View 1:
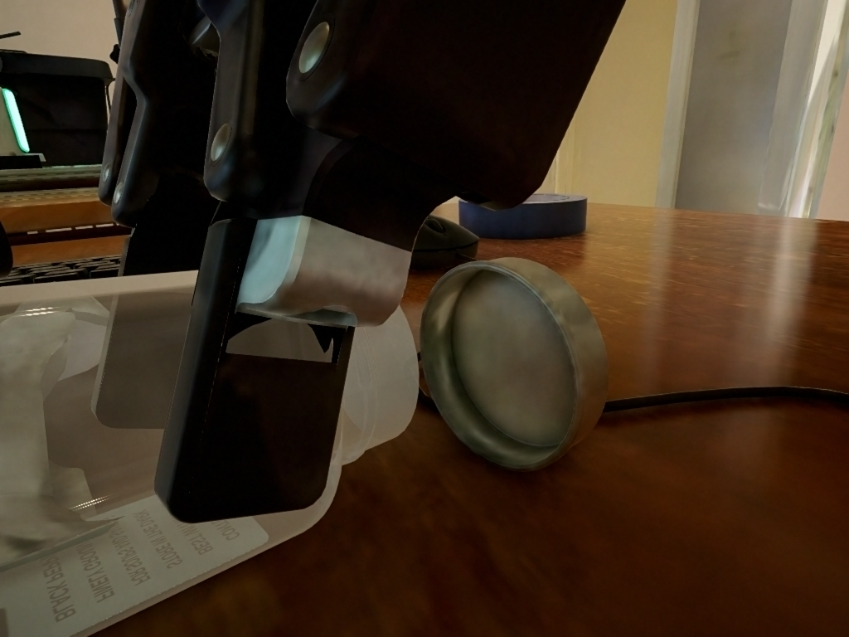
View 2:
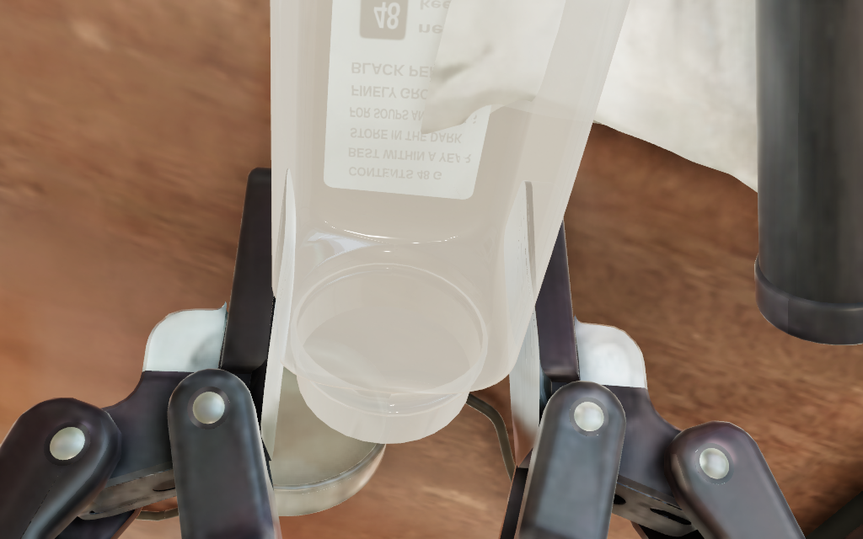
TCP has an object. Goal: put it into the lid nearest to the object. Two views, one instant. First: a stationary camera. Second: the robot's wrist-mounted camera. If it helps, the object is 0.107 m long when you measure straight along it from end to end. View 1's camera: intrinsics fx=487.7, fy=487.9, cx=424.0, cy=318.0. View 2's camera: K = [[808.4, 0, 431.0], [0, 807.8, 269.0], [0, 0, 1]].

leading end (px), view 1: (366, 357)
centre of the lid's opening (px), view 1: (487, 368)
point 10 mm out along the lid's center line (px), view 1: (452, 382)
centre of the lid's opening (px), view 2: (292, 404)
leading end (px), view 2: (384, 370)
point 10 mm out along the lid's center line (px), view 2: (294, 373)
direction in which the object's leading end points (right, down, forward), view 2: [-0.13, 0.72, 0.68]
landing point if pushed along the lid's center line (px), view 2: (376, 424)
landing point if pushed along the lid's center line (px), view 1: (428, 337)
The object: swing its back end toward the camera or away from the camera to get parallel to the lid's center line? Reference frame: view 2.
away
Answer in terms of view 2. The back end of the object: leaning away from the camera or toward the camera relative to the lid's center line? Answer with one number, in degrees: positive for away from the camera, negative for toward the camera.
-4.1
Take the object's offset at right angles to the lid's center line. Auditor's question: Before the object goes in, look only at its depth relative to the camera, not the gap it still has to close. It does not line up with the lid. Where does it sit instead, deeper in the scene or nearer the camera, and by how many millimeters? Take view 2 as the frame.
Nearer the camera, 3.7 mm
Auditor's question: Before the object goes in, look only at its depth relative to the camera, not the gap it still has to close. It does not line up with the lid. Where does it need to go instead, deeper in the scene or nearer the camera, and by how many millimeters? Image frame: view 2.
Deeper in the scene, 3.7 mm
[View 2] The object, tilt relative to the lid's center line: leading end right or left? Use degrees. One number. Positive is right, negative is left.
0.8
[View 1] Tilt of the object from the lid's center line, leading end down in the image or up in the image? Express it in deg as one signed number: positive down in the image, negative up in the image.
3.4
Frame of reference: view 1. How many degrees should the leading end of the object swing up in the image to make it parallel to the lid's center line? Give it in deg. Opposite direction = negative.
3.4
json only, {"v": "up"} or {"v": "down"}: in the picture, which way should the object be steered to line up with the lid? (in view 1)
{"v": "down"}
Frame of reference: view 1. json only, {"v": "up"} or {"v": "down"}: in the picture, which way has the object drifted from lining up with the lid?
{"v": "up"}
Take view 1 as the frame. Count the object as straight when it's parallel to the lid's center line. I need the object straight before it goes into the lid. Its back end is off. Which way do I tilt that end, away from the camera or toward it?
Away from the camera.
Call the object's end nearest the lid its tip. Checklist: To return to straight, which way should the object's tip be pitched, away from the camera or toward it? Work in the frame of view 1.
The tip should be pitched 2.3° toward the camera.
